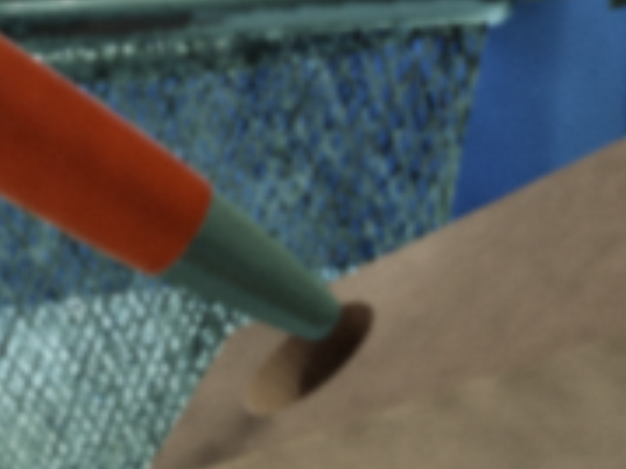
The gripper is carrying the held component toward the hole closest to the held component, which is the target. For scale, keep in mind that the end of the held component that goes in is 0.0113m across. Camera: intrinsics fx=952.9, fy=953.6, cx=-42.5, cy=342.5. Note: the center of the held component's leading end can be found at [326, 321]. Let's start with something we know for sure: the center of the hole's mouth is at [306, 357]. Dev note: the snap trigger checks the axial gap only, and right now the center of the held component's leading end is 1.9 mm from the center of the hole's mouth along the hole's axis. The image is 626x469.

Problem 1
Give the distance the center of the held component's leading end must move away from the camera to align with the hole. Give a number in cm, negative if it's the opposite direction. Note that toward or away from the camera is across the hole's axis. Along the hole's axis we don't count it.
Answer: 0.1
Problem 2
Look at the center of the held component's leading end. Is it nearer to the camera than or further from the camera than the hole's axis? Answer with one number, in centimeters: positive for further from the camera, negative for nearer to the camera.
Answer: -0.1
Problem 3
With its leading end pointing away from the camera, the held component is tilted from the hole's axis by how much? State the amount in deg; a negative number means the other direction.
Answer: 8
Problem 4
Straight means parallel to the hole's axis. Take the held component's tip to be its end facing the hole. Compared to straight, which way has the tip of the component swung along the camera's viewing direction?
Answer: Away from the camera
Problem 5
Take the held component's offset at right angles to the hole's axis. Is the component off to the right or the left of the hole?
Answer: It's off to the right.
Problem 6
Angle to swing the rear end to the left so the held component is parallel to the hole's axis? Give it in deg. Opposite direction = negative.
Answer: -13
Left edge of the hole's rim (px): [246, 408]
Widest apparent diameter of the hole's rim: 161 px
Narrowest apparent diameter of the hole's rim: 58 px
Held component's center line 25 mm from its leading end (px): [105, 183]
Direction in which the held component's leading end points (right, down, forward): [0.86, 0.48, 0.18]
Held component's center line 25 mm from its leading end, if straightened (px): [141, 129]
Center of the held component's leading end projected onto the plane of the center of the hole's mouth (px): [340, 335]
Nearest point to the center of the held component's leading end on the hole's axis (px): [292, 343]
